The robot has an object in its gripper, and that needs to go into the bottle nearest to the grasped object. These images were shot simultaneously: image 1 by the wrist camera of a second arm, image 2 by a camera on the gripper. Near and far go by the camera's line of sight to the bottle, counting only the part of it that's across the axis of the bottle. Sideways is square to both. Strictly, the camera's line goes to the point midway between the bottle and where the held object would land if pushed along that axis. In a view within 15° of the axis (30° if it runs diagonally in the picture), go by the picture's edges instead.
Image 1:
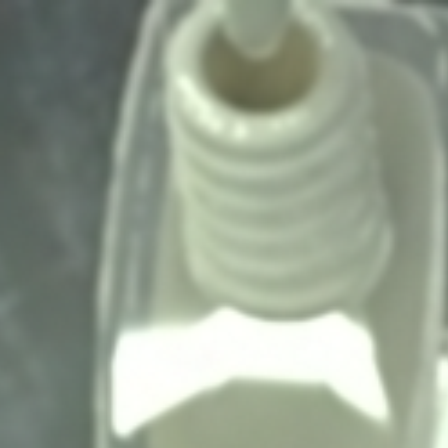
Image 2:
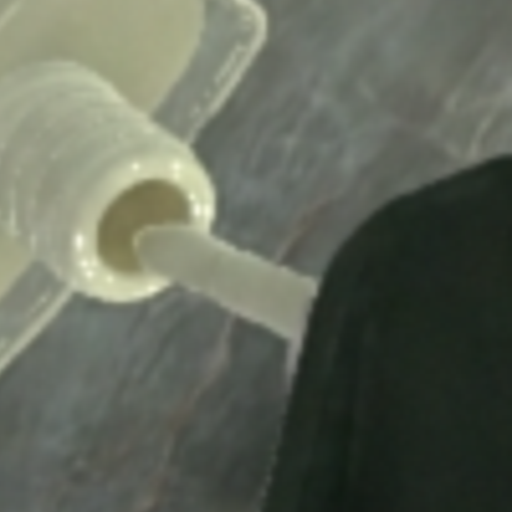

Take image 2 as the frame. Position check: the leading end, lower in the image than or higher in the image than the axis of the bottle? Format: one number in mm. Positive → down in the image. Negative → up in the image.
+0.4
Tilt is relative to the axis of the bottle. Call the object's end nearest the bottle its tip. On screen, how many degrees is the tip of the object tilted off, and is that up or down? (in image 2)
7°, down
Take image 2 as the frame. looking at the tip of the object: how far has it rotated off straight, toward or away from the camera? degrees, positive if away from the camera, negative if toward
+6°
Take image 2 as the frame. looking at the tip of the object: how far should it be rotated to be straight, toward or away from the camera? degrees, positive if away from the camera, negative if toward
-6°
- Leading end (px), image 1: (261, 40)
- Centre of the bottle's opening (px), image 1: (260, 61)
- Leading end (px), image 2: (148, 239)
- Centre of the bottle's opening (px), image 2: (144, 228)
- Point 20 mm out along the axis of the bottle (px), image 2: (316, 355)
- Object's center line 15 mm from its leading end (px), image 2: (278, 298)
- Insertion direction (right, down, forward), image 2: [-0.59, -0.41, 0.70]
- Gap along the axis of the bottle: 1.2 mm
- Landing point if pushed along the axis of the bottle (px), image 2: (139, 231)
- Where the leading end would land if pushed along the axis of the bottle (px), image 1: (264, 55)
